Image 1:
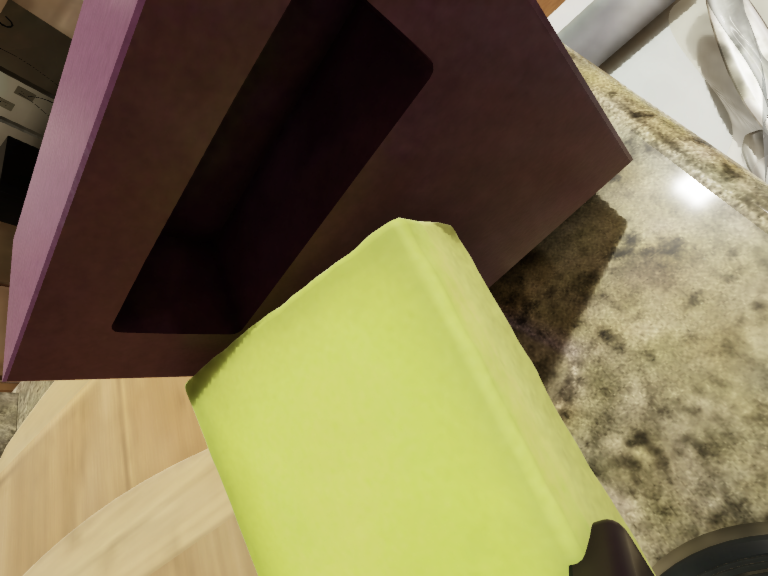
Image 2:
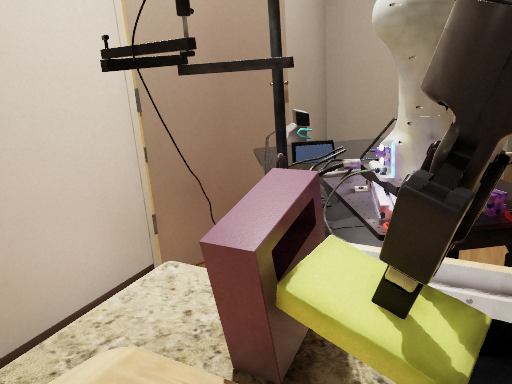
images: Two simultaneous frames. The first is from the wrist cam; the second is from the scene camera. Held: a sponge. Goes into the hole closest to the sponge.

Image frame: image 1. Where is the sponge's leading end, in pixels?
(300, 307)
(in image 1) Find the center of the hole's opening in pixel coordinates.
(258, 212)
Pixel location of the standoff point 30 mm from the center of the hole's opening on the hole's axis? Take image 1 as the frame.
(312, 349)
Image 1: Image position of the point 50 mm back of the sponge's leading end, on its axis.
(409, 543)
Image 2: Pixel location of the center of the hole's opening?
(296, 236)
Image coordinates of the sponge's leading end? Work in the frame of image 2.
(302, 267)
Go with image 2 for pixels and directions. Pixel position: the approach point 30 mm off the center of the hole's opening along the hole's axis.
(336, 242)
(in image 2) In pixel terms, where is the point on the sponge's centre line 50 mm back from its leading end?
(367, 305)
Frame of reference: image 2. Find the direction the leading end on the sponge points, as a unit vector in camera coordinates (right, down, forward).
[-0.78, -0.40, 0.48]
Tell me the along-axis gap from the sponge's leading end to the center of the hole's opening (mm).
9 mm
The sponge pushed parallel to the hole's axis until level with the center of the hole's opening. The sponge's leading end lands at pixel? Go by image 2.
(291, 264)
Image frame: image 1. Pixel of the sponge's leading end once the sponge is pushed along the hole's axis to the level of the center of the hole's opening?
(288, 276)
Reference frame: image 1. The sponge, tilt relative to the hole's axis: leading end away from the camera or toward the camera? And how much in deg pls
Toward, 18.5 deg
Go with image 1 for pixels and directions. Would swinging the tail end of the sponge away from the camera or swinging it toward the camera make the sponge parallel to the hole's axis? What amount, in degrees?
Toward, 18.5 deg
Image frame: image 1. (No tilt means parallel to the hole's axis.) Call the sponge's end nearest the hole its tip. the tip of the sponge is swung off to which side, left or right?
left
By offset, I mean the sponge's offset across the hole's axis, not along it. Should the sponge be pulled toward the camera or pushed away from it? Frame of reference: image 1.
pulled
